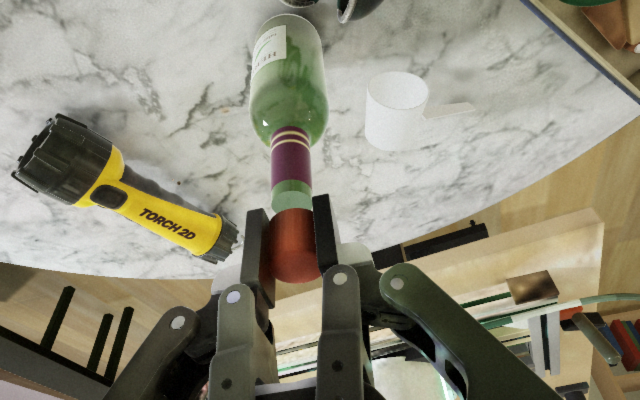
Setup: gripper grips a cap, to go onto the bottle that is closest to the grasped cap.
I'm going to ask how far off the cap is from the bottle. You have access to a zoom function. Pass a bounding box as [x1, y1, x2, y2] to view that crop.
[170, 80, 390, 300]
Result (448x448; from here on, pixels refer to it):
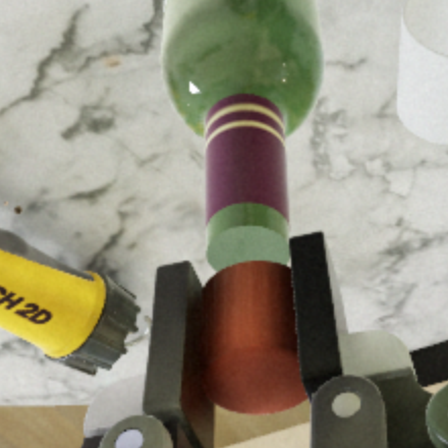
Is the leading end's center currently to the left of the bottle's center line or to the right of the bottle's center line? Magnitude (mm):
1.6 mm right
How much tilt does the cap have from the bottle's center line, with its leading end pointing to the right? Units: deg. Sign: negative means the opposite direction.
-0.3
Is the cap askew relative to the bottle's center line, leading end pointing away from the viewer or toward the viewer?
away
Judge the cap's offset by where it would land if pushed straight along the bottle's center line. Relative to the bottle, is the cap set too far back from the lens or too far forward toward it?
Too far forward toward the lens, 12.3 mm.
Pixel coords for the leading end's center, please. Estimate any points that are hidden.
(256, 298)
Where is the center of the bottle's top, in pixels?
(248, 254)
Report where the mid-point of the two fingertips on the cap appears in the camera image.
(253, 279)
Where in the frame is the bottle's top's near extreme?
(247, 225)
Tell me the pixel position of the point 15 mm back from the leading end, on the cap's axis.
(259, 355)
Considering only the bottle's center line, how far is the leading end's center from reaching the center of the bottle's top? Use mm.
23.3 mm
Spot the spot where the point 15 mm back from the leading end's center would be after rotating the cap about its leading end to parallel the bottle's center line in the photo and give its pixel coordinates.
(258, 357)
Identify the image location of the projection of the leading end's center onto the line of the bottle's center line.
(250, 332)
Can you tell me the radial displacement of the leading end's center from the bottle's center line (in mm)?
12.4
